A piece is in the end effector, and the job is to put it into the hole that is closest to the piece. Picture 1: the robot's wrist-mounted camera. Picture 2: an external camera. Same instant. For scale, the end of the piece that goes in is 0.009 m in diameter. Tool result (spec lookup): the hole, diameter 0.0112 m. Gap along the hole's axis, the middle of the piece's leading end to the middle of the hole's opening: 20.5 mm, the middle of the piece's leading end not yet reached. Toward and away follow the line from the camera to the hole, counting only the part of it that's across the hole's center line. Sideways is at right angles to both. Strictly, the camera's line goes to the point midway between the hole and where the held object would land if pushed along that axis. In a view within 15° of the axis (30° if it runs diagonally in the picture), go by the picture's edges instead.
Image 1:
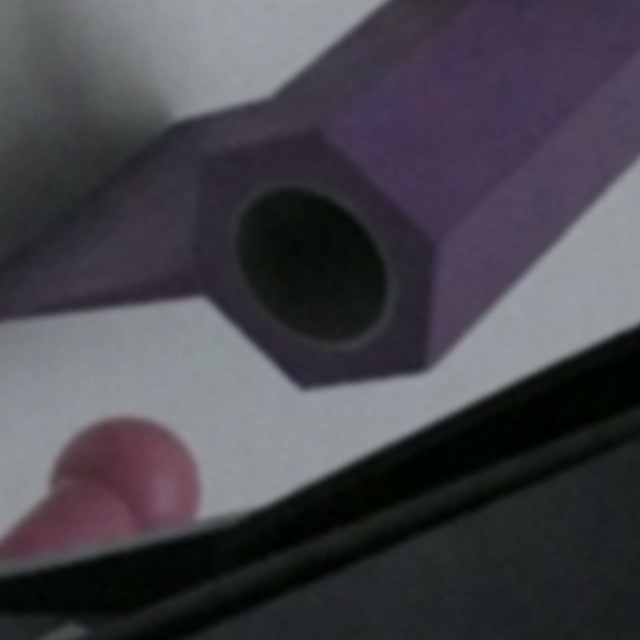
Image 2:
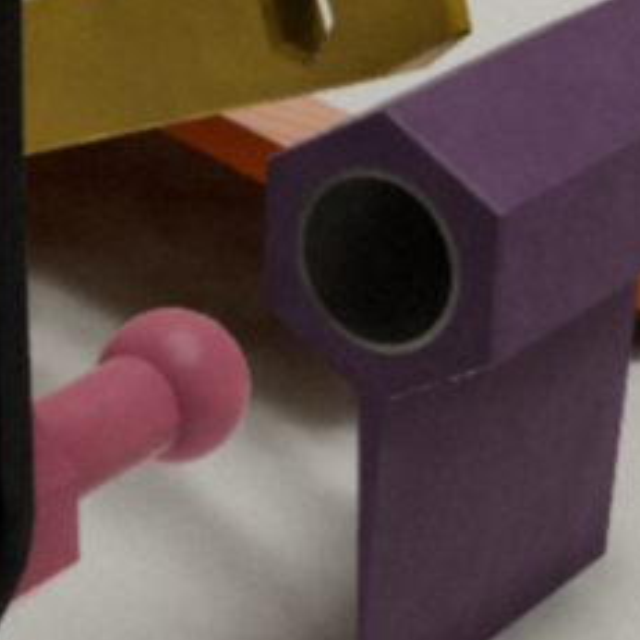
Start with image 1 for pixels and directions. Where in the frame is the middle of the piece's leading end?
(165, 453)
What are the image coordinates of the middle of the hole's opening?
(311, 265)
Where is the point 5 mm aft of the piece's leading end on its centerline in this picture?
(119, 496)
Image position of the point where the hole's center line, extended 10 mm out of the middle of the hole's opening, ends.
(231, 339)
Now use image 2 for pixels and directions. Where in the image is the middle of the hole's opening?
(376, 261)
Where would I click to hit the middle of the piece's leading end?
(217, 361)
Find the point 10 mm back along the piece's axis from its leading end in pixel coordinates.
(113, 419)
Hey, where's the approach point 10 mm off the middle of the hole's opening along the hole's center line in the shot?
(287, 310)
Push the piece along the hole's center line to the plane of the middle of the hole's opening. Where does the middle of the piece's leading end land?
(406, 257)
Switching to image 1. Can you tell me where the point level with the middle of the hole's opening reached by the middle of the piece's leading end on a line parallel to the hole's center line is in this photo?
(334, 294)
